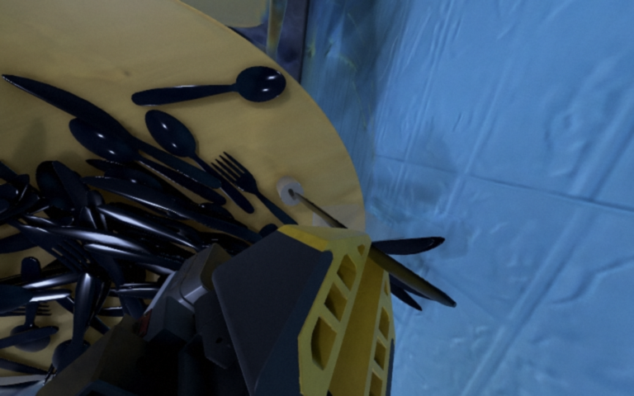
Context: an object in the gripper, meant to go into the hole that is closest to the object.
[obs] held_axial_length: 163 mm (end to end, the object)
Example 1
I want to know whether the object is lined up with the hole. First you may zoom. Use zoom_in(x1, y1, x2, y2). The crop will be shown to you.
zoom_in(240, 150, 340, 250)
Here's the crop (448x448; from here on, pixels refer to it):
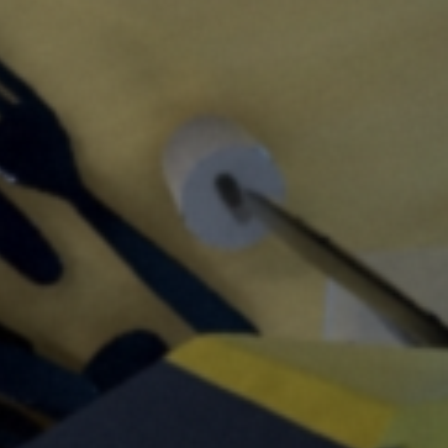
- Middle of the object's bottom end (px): [251, 202]
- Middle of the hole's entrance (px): [234, 198]
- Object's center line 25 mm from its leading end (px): [287, 229]
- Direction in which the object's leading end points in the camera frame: [-0.41, -0.24, 0.88]

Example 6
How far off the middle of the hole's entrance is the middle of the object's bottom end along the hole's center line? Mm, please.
Can't tell exactly at this size: about 3 to 26 mm. A closer look would settle it.
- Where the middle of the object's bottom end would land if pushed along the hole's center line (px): [240, 186]

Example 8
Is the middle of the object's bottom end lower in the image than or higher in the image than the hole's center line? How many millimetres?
3.0 mm higher

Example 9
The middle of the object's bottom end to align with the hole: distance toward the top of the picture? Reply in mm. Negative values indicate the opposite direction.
-3.0

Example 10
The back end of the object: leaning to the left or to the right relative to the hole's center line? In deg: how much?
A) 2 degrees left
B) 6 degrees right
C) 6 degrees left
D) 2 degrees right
B

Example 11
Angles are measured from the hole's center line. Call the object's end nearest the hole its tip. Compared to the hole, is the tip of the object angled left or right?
Left.

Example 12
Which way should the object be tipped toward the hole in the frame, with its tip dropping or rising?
rising

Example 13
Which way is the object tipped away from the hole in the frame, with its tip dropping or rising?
dropping

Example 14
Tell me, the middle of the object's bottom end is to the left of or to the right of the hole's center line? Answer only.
Right

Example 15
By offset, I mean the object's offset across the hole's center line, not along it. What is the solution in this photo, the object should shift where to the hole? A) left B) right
A
